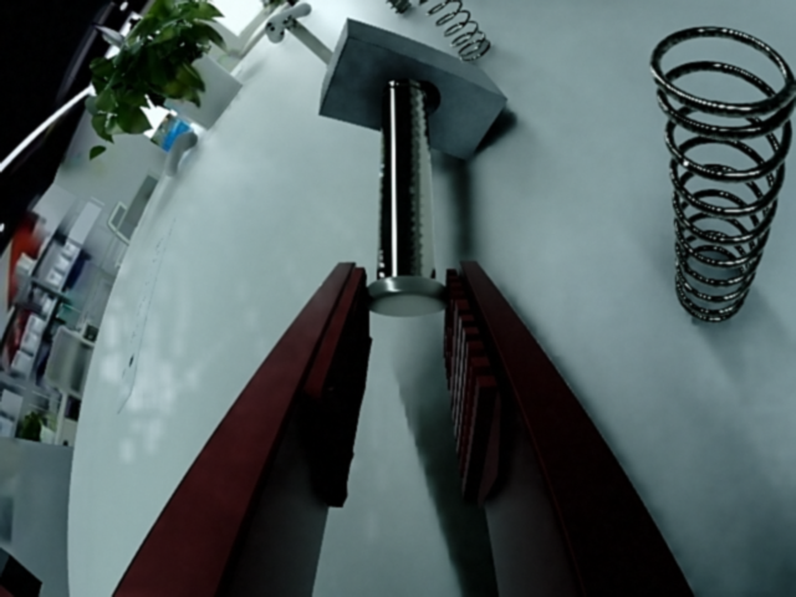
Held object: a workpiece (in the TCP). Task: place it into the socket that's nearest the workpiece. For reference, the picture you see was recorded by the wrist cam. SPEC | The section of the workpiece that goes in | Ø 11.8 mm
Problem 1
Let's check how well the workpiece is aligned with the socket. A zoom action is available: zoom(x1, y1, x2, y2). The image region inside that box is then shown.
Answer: zoom(330, 40, 520, 230)
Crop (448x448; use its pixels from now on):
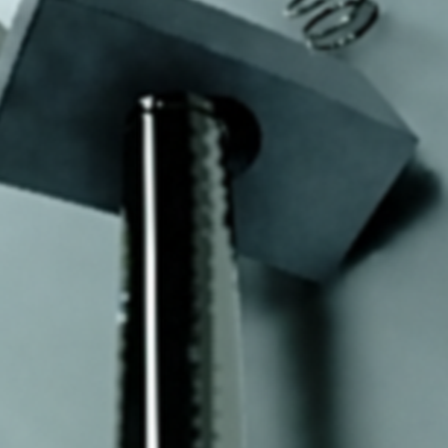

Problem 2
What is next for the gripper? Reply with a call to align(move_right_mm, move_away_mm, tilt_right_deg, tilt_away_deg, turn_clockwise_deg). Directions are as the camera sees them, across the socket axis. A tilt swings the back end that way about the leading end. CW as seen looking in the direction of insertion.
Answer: align(3.3, 4.4, 12, -14, 0)

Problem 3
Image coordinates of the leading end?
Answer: x=175, y=128

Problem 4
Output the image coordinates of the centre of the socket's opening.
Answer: x=211, y=141

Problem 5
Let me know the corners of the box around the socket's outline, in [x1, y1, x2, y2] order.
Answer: [159, 95, 261, 185]

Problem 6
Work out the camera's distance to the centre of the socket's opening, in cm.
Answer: 11.0 cm

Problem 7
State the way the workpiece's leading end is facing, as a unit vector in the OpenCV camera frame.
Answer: [0.00, -0.95, 0.30]

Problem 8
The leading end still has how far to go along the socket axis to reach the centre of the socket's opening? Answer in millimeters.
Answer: 3 mm

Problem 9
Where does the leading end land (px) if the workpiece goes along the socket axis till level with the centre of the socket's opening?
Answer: x=173, y=120

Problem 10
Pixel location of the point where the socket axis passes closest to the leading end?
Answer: x=214, y=150

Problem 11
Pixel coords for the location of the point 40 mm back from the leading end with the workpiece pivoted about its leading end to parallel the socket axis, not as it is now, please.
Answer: x=241, y=327
